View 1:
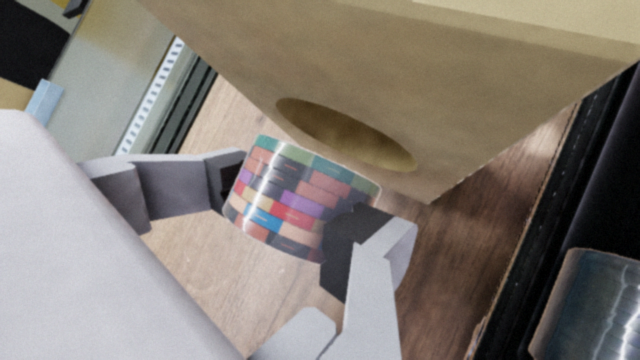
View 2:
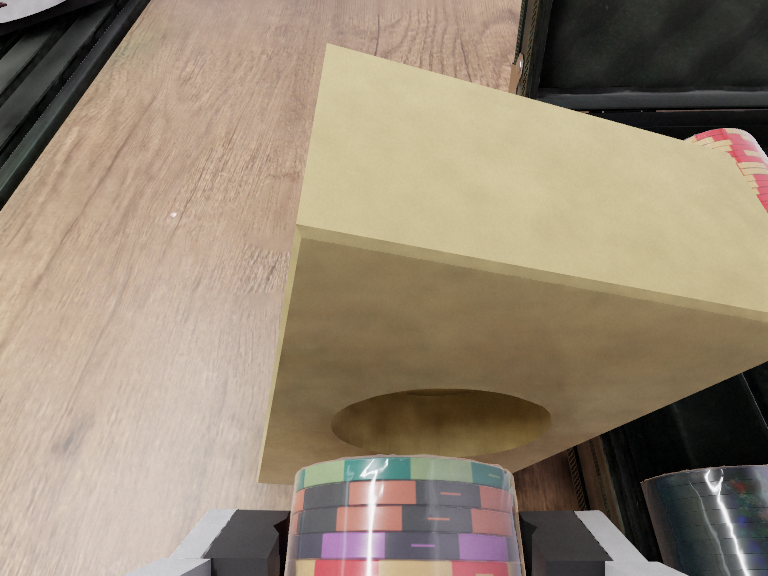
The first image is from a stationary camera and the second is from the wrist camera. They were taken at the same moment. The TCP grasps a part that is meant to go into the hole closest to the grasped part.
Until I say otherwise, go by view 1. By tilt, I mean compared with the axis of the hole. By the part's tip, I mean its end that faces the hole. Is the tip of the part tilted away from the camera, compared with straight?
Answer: No

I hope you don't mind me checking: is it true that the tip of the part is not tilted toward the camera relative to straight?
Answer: No

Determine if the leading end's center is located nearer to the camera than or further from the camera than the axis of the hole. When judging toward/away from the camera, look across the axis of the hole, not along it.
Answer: further

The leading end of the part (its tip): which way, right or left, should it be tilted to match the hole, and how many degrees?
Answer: Right, 1.5°

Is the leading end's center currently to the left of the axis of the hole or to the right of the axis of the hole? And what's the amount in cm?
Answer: left, 0.38 cm

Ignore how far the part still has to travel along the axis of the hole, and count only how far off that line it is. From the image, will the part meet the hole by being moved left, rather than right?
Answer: No
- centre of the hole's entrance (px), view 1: (344, 139)
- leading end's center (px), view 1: (320, 160)
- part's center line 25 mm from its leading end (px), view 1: (287, 235)
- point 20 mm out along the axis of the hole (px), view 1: (314, 203)
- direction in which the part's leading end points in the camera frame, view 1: [0.40, -0.92, 0.01]
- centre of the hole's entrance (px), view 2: (439, 430)
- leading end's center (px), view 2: (403, 474)
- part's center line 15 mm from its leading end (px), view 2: (404, 566)
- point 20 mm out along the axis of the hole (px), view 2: (445, 548)
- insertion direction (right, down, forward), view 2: [0.02, -0.82, 0.57]
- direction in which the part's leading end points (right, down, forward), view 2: [0.01, -0.85, 0.53]
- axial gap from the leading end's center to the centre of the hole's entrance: 0.76 cm
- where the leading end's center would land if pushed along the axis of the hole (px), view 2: (403, 435)
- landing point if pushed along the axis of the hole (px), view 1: (330, 138)

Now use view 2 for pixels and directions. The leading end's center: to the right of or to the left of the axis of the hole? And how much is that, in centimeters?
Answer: left, 0.72 cm

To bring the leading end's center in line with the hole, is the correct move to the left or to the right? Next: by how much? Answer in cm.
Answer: right, 0.72 cm
